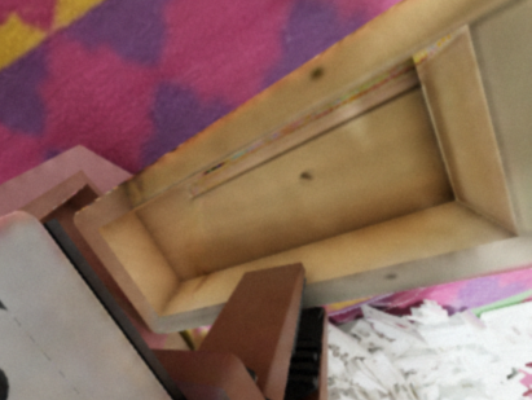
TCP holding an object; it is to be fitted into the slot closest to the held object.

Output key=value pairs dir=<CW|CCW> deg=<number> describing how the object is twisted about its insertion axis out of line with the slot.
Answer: dir=CW deg=10
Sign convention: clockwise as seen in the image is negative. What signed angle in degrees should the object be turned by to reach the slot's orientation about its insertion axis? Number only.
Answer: 10
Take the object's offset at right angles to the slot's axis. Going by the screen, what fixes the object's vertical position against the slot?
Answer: Bring it higher
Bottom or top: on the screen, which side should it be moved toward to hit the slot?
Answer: top
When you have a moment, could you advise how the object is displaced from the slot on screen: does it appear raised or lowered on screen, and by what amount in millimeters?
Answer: Lowered, 9.9 mm
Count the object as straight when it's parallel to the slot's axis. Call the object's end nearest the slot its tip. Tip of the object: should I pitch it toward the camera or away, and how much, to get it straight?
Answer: Away, 5°
